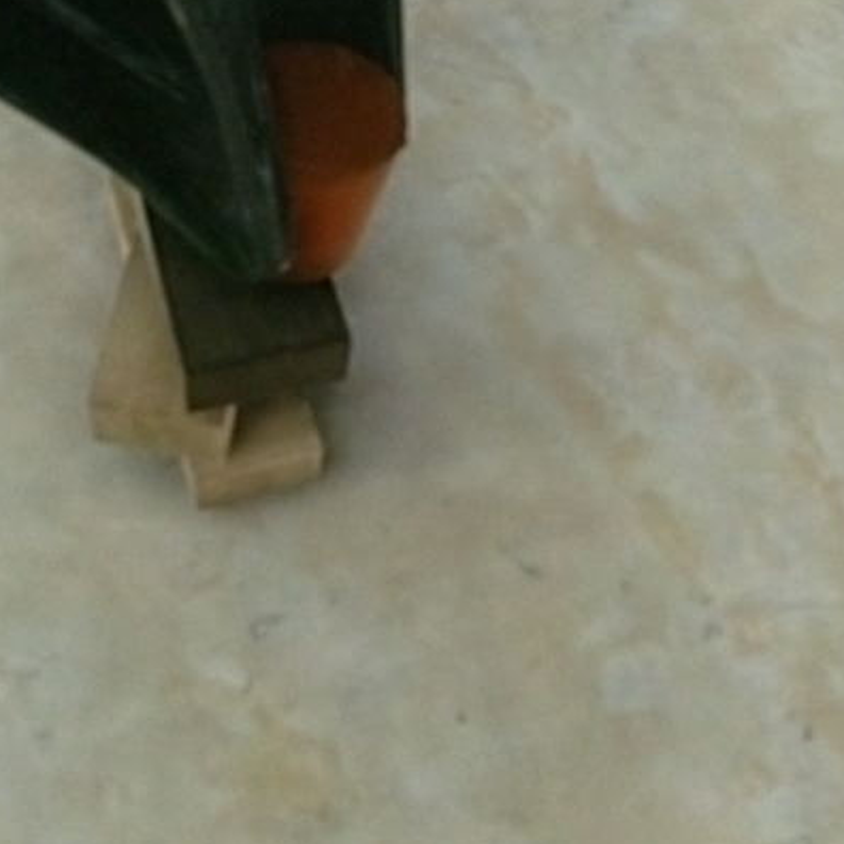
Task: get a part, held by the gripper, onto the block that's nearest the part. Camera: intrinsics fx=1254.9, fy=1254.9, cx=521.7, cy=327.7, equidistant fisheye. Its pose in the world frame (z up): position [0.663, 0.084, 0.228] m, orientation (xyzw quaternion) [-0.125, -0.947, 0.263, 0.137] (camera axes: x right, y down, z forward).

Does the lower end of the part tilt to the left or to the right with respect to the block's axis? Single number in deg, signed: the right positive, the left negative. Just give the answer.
-9
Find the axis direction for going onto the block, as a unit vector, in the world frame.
[0.00, 0.00, -1.00]
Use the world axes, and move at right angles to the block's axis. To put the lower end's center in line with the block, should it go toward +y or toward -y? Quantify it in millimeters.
4.3 mm -y
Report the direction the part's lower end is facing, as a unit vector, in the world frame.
[0.16, 0.00, -0.99]
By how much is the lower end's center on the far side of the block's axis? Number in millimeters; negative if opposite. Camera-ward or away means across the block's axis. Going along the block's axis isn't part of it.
-2.1
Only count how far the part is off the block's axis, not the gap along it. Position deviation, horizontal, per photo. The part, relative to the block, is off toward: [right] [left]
Right
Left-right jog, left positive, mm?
10.0 mm
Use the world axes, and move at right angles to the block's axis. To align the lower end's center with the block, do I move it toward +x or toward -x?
+x
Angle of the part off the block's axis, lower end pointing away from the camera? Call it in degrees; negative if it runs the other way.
-2
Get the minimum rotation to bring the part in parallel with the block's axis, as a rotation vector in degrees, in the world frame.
[0, 9, 0]
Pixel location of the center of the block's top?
x=229, y=218
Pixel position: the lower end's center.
x=284, y=215
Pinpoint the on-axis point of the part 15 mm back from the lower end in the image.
x=302, y=160
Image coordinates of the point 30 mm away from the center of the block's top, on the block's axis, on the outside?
x=230, y=106
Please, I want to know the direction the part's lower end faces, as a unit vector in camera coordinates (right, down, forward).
[-0.34, 0.55, 0.76]
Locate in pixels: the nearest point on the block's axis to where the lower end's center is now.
x=229, y=204
